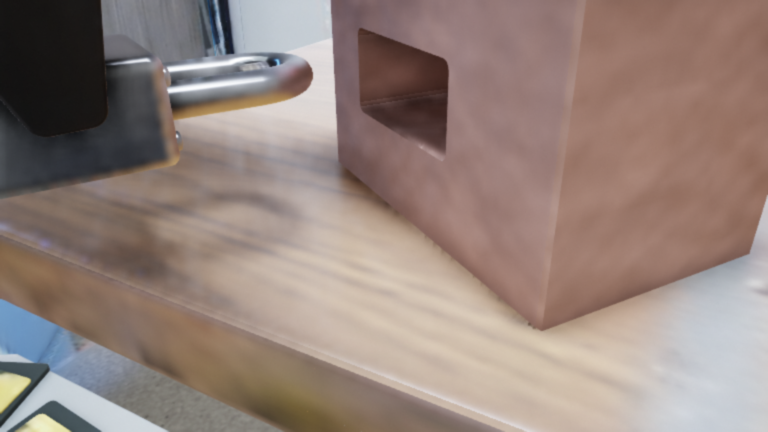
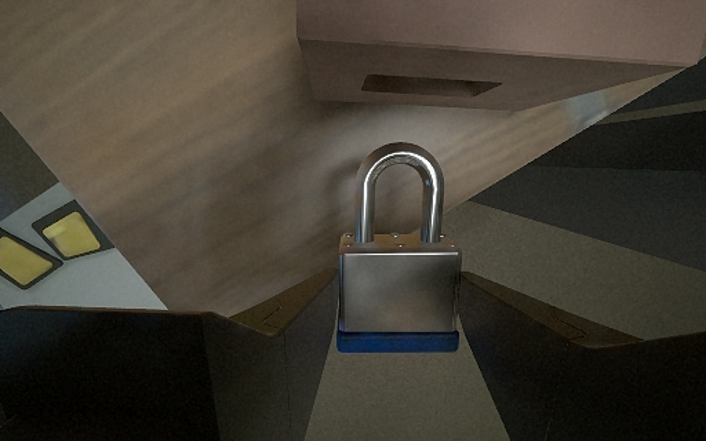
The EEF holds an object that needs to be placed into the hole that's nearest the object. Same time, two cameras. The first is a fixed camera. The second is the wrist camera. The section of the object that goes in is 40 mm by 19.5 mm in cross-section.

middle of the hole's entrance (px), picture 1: (397, 89)
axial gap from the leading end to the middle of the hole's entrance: 18.1 mm
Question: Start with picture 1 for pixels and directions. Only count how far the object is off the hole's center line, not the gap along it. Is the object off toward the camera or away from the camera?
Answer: away from the camera
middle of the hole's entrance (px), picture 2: (426, 87)
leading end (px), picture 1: (307, 69)
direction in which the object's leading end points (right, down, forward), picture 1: [0.87, -0.24, 0.43]
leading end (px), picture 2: (400, 141)
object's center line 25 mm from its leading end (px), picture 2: (398, 217)
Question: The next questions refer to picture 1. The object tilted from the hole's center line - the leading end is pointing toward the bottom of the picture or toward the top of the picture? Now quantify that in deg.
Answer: 0.8 degrees up
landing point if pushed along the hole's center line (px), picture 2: (405, 81)
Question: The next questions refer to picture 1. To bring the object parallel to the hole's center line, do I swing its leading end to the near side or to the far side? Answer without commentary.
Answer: near side
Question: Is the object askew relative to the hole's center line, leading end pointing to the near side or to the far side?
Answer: far side
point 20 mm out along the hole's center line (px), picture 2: (420, 149)
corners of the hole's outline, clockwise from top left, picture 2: (367, 73), (505, 82), (472, 97), (360, 91)
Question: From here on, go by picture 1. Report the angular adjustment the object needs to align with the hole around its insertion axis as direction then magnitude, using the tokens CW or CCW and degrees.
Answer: CW 3.6
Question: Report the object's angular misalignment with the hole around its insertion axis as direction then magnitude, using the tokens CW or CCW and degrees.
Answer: CCW 3.6
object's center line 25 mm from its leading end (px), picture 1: (194, 85)
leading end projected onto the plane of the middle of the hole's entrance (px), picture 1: (380, 59)
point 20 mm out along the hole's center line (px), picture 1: (314, 101)
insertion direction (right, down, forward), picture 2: [0.04, -0.98, -0.20]
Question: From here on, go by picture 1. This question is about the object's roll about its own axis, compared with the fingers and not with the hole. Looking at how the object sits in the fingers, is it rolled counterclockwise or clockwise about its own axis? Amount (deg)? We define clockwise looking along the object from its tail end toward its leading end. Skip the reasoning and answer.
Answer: 4.0 degrees clockwise
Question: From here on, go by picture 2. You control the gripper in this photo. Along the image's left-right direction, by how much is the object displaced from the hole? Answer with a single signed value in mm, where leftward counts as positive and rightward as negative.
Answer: +6.8 mm
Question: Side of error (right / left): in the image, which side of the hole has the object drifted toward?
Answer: Left
